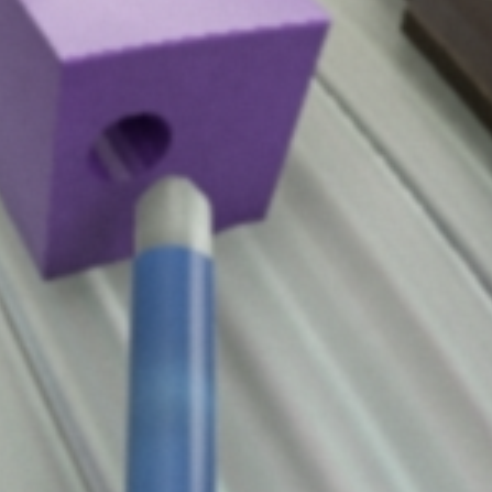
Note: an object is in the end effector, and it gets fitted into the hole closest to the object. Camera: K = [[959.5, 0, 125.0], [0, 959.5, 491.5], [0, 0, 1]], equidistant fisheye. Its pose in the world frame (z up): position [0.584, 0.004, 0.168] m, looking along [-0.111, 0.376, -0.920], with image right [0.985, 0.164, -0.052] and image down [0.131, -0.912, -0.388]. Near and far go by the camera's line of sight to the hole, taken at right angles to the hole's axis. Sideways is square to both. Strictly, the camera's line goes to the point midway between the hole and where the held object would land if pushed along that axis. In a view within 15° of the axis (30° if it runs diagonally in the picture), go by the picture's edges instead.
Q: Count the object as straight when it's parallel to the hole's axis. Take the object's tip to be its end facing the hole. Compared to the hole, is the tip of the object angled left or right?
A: Right.
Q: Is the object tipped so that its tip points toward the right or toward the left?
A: Its tip points toward the right.
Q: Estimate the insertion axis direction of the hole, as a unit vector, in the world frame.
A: [-0.56, 0.83, 0.00]
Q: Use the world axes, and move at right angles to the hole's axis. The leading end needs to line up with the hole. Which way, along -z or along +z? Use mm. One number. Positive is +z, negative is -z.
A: -4
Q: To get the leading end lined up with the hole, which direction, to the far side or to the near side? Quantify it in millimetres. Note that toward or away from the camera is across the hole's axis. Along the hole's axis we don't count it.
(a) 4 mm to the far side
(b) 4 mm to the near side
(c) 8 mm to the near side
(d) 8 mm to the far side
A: a
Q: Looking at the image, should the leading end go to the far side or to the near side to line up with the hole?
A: far side
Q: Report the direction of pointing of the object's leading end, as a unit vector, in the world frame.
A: [-0.13, 0.99, 0.07]
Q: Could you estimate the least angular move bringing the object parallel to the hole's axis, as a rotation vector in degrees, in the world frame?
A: [-3, -2, 26]
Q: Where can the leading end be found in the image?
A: (172, 188)
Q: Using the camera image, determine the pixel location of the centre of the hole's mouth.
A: (130, 148)
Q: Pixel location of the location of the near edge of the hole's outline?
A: (112, 123)
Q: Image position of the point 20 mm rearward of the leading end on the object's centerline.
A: (172, 326)
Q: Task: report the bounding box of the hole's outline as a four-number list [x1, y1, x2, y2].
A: [86, 113, 172, 182]
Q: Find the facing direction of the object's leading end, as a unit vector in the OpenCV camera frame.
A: [0.03, -0.95, 0.33]
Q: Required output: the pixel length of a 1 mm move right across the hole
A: 7.3
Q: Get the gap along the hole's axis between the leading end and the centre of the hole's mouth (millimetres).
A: 13
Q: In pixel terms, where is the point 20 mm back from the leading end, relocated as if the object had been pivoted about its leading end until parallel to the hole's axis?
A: (249, 306)
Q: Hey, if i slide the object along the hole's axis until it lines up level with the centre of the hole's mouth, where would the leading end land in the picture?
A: (130, 126)
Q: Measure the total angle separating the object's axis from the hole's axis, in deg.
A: 27
